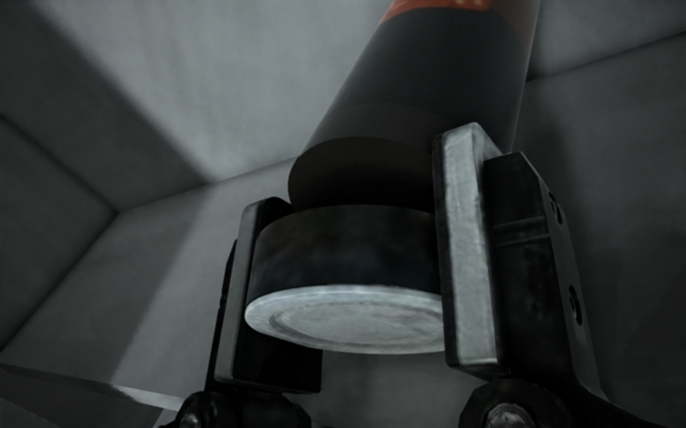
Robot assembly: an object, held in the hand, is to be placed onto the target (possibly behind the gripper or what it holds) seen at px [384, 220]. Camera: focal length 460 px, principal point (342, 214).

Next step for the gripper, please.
Swing the object's rear end 18° to the left and 9° toward the viewer, pivoting on its leading end. Move the object 1 mm toward the viewer. Then push it straight on.

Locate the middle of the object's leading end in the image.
(368, 258)

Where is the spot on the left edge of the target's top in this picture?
(286, 181)

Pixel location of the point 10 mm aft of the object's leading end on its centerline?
(366, 312)

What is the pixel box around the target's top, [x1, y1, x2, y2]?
[288, 136, 495, 282]

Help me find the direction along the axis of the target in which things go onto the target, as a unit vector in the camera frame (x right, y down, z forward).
[0.34, -0.73, 0.59]

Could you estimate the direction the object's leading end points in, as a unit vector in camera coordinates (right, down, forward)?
[0.06, -0.89, 0.46]

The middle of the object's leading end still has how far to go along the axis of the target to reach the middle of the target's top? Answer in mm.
9 mm

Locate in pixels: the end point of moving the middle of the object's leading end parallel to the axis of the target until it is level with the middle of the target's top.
(382, 222)
